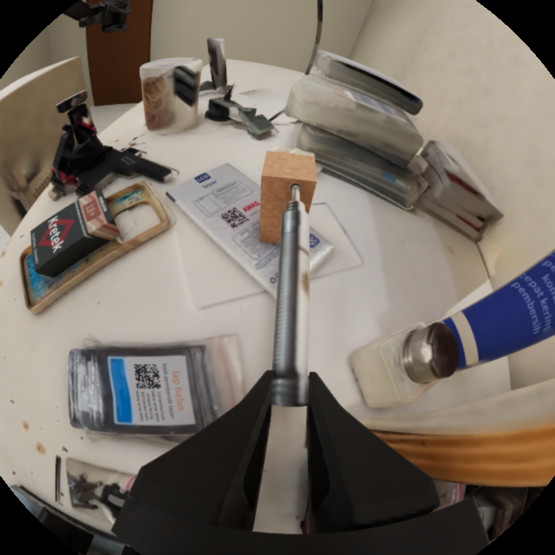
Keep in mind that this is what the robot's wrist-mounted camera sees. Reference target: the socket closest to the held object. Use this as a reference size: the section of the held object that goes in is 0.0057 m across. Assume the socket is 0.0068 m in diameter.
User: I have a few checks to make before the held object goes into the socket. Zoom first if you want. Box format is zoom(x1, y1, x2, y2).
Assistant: zoom(250, 160, 350, 260)
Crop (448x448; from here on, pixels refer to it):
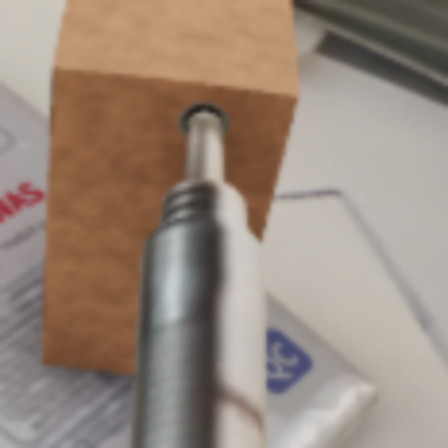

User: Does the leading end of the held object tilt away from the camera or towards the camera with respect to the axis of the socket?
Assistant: Towards

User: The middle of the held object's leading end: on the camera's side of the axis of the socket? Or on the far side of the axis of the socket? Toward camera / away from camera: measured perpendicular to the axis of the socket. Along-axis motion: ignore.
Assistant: Camera's side

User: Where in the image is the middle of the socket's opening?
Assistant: (203, 122)

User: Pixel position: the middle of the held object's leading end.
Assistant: (204, 123)

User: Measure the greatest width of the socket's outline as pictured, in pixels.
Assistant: 43 px

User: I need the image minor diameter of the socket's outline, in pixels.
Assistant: 33 px

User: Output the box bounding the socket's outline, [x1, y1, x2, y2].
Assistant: [182, 105, 225, 139]

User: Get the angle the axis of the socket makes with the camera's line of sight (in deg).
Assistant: 38 degrees

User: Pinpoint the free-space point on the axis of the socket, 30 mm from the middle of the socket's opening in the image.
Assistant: (200, 256)

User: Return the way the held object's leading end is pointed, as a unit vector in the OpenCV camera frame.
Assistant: [0.06, -0.91, 0.40]

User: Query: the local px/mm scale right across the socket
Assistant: 6.3

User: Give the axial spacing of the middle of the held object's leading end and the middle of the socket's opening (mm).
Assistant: 4.6 mm

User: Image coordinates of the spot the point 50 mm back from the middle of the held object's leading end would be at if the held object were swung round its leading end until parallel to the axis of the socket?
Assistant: (197, 381)

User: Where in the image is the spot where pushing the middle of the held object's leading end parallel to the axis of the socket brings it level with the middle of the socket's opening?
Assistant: (205, 105)
